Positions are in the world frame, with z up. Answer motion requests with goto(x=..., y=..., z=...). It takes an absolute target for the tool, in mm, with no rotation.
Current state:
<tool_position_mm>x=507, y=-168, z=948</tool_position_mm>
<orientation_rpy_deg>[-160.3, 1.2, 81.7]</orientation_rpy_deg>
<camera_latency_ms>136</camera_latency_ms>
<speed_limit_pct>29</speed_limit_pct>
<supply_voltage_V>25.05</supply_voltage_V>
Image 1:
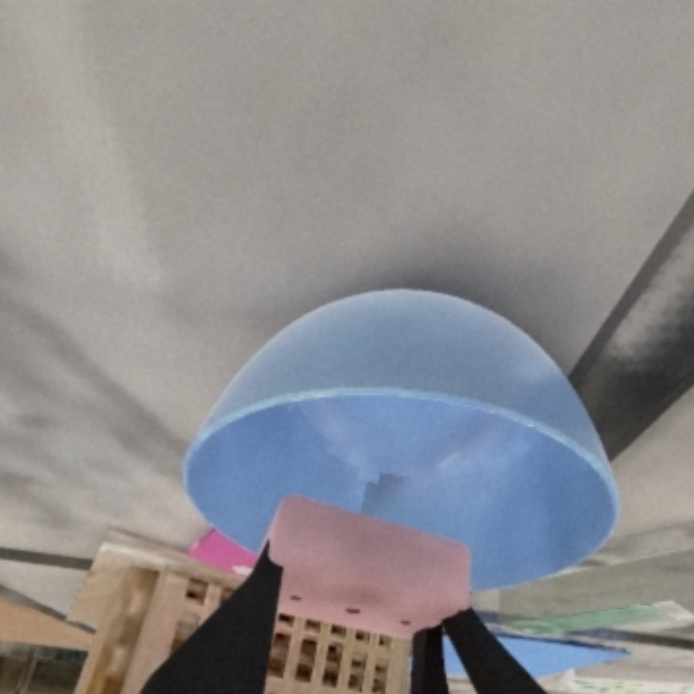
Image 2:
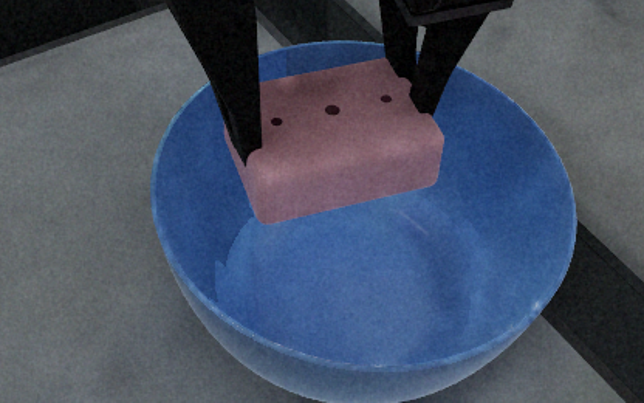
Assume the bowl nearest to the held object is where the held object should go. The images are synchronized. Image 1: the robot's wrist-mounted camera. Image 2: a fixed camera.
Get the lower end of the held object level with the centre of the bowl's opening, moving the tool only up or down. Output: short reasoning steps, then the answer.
Now at x=507, y=-168, z=948
Move by x=0, y=0, z=-10
x: 507 + 0 = 507
y: -168 + 0 = -168
z: 948 - 10 = 938
=> goto(x=507, y=-168, z=938)
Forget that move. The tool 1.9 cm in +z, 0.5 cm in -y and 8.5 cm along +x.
goto(x=592, y=-173, z=967)
